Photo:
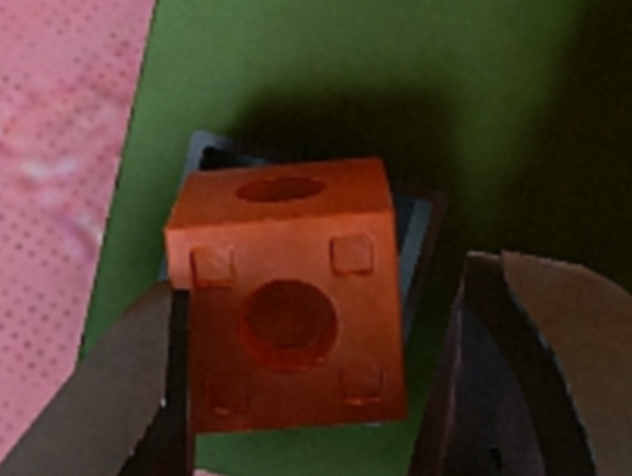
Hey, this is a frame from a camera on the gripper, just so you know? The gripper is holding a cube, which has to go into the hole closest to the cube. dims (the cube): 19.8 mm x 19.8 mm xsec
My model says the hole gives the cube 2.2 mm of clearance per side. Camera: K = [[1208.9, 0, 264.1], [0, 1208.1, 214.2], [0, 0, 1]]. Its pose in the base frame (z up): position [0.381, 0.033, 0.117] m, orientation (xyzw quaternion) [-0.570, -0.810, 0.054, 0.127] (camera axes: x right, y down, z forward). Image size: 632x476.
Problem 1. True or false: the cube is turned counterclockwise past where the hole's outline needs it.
True

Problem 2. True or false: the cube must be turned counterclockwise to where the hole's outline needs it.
False

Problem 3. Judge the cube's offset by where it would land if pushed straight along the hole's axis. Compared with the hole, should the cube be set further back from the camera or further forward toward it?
Further back

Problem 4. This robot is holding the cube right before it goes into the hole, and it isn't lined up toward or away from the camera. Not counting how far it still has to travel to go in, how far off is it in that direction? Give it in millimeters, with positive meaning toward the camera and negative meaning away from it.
+3.1 mm

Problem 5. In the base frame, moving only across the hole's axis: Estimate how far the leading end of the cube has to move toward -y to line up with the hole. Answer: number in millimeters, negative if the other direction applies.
-0.9

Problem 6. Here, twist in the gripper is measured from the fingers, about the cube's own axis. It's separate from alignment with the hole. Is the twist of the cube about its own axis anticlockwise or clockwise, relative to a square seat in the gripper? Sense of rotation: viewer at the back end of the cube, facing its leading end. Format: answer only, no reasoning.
anticlockwise

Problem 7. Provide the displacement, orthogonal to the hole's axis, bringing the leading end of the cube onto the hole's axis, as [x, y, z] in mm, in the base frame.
[2.5, 0.9, -1.5]

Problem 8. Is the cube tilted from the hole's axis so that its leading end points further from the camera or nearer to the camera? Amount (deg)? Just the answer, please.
nearer, 1°

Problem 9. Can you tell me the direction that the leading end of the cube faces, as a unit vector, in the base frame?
[-0.52, 0.00, -0.85]

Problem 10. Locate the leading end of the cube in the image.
[291, 256]

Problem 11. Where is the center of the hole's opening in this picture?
[290, 283]

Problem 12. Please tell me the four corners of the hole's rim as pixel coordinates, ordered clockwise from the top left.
[203, 145], [434, 202], [371, 413], [152, 359]

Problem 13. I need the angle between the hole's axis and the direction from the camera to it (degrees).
19°

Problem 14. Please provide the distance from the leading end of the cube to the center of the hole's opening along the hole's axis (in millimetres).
0.7 mm

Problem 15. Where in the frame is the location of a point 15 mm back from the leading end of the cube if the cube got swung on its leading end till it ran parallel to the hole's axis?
[289, 306]

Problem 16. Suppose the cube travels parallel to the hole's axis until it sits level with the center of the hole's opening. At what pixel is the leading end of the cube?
[291, 254]

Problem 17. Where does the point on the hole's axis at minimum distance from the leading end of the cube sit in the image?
[289, 285]
